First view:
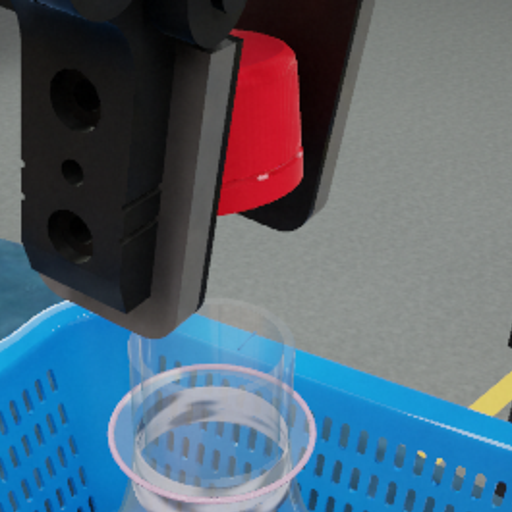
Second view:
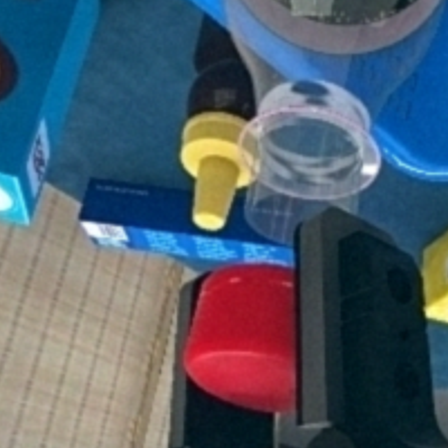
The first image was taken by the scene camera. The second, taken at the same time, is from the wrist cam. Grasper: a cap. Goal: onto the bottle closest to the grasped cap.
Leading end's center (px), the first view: (191, 179)
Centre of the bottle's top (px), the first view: (211, 343)
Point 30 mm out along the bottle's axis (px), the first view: (210, 155)
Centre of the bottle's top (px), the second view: (299, 221)
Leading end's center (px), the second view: (278, 307)
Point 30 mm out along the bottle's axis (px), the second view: (281, 348)
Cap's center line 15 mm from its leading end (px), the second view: (263, 376)
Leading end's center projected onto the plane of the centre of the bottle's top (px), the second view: (293, 204)
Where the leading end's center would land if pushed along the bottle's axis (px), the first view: (194, 320)
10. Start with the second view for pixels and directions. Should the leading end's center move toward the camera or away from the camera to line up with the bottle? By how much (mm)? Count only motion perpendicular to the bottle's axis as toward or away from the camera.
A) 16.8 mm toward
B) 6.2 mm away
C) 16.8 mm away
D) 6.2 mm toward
B
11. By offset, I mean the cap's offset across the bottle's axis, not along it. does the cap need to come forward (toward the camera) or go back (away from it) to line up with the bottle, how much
back, 6.2 mm
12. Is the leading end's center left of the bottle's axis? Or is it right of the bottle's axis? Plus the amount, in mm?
Left, 1.8 mm
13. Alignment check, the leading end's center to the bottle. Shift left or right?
Right
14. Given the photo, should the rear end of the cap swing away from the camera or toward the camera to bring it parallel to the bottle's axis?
Away
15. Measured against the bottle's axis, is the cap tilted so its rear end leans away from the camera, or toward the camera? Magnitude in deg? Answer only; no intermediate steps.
Toward, 8°
